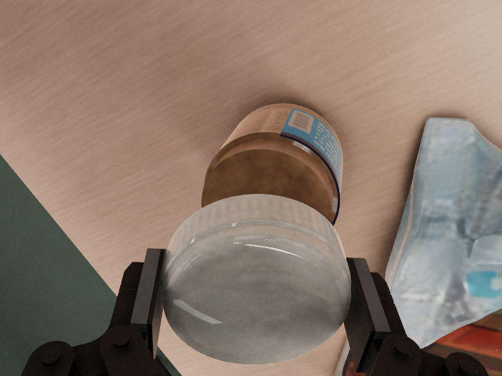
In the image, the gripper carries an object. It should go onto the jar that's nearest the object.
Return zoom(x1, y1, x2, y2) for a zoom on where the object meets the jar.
zoom(110, 76, 410, 376)
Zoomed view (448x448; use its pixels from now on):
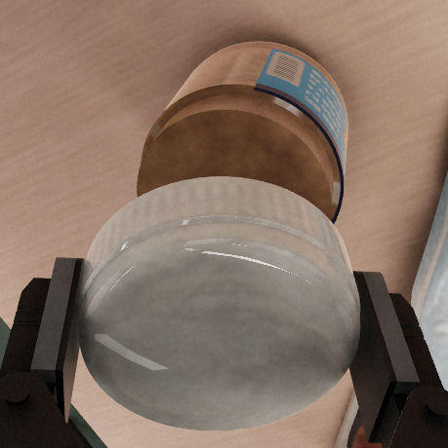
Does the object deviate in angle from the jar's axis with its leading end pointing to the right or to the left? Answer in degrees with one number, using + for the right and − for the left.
-16
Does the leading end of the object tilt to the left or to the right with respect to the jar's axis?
left
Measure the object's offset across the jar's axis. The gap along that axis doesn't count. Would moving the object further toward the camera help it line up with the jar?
Yes
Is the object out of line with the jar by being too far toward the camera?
No
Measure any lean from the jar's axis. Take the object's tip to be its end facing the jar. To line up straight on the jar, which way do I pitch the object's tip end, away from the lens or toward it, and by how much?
Away from the lens, 5°
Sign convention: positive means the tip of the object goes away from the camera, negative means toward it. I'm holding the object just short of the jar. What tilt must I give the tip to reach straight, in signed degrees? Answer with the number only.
5
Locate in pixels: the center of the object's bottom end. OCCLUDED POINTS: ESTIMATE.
[217, 281]
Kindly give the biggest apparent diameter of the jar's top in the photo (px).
198
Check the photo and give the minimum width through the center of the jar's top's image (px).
170
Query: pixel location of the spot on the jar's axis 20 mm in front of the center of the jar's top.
[218, 234]
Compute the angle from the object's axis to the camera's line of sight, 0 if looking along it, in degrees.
45
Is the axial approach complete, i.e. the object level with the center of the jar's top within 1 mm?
no
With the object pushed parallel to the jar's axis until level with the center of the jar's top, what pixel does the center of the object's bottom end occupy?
[240, 212]
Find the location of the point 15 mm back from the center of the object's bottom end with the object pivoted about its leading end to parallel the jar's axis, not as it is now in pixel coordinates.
[205, 316]
